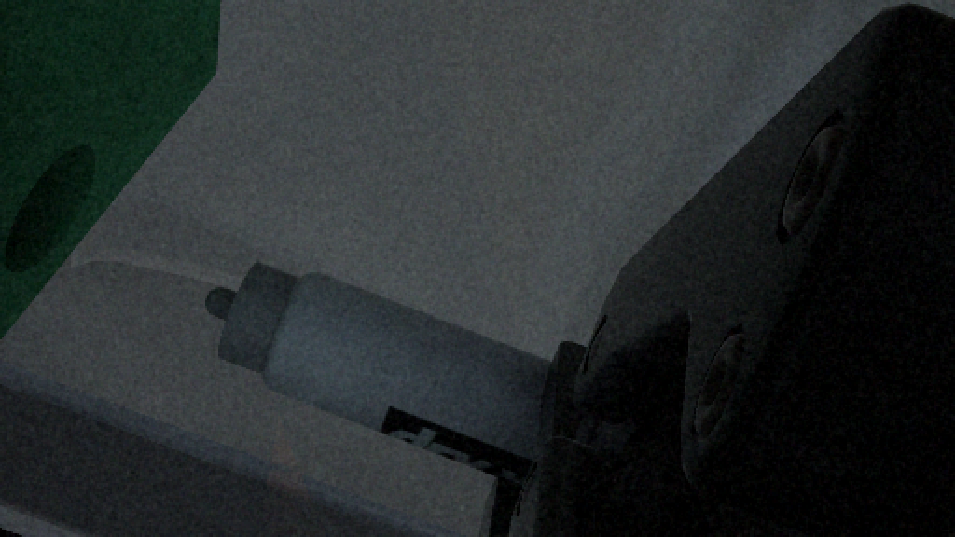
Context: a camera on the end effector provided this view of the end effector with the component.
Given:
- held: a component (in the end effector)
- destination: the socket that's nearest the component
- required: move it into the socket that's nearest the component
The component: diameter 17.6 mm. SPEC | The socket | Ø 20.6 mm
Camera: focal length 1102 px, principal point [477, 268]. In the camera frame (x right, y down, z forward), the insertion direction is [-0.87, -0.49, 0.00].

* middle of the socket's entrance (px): [52, 209]
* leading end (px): [206, 297]
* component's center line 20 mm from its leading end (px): [341, 349]
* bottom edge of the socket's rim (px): [12, 272]
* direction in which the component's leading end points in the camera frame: [-0.93, -0.36, -0.01]
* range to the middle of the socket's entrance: 16.7 cm
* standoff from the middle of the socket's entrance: 25.7 mm
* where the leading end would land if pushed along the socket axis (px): [43, 206]
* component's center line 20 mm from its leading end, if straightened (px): [332, 367]
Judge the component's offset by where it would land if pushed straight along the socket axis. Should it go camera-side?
No.
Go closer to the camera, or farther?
Farther.
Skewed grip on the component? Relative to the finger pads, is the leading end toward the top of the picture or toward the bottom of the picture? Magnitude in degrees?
0 degrees
